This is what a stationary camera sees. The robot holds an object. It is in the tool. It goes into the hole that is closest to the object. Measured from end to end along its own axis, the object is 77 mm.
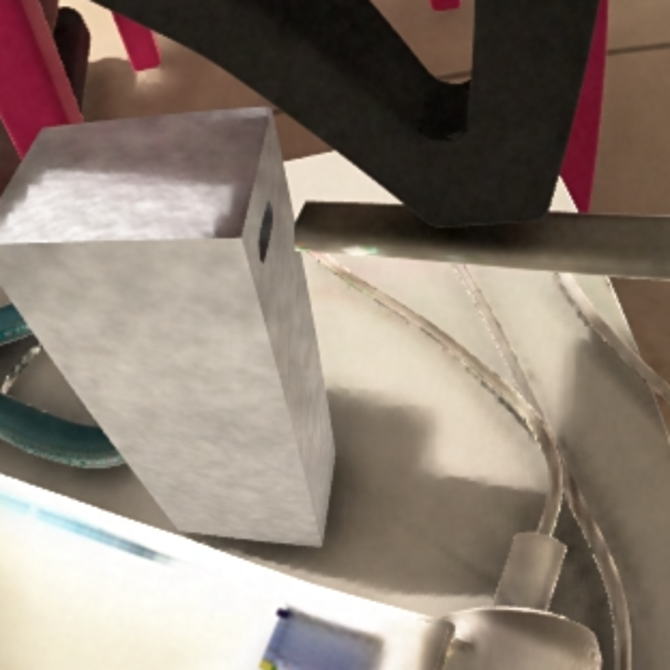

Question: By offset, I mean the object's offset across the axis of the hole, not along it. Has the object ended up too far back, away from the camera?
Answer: Yes

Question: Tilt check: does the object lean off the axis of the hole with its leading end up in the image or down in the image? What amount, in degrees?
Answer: 1 deg up

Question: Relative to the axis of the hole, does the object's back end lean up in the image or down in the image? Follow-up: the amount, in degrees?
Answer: 1 deg down

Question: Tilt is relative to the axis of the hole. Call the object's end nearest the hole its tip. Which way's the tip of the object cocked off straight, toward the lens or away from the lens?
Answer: Away
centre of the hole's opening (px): (265, 231)
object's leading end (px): (294, 225)
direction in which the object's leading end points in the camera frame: [-0.91, -0.05, 0.42]
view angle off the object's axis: 75 deg
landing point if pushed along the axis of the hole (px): (269, 225)
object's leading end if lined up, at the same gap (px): (291, 231)
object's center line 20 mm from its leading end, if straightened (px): (457, 224)
